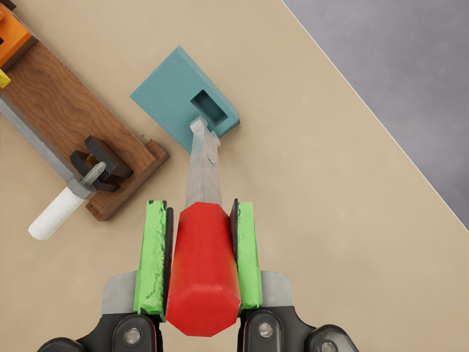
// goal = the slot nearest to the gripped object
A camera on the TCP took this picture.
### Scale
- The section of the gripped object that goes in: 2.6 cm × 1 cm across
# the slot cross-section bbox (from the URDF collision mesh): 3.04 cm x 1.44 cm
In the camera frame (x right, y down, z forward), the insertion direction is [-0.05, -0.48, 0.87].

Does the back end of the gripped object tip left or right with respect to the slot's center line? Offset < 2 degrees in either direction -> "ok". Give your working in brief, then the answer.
Leading end at [205, 129]
50 mm back along its center line: [205, 150]
If it were straight, that would be at [203, 155]
The difference has a component of 1.5 px right
At about 1.49 px/mm, that's 1.5 / 1.49 = 1.0 mm
Its back end leans asin(1.0 / 50) = 1° that way, so its leading end points left
Final answer: ok
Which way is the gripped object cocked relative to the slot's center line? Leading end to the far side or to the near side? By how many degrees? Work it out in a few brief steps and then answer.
If it were straight, the gripped object would be seen about 20° from end-on
It's seen about 17° from end-on
Its back end leans 20 - 17 = 3° to the near side, so its leading end points to the far side
Final answer: 3 degrees to the far side
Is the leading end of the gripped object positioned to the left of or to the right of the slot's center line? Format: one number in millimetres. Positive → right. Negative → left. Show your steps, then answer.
Leading end at [205, 129], slot at [209, 109]
Gap along the axis ≈ 3.8 mm
Pushed straight in, it lands at [205, 127]
Its miss has a component of 2.8 px left
Scale that way ≈ 1.23 px/mm
Offset = 2.8 / 1.23 = 2.3 mm
Final answer: -2.3
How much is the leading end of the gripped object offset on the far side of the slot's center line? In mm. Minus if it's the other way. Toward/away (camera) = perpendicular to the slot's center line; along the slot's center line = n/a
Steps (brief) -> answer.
Leading end at [205, 129], slot at [209, 109]
Gap along the axis ≈ 3.8 mm
Pushed straight in, it lands at [205, 127]
Its miss has a component of 18.7 px to the far side
Scale that way ≈ 1.18 px/mm
Offset = 18.7 / 1.18 = 15.8 mm
Final answer: 15.8
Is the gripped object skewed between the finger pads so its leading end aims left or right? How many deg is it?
1 degree right
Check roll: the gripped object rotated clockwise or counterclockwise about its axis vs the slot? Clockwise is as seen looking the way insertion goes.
Clockwise
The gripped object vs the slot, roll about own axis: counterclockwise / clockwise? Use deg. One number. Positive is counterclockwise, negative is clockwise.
-6
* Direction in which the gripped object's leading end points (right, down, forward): [-0.08, -0.43, 0.90]
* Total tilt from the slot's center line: 4 degrees
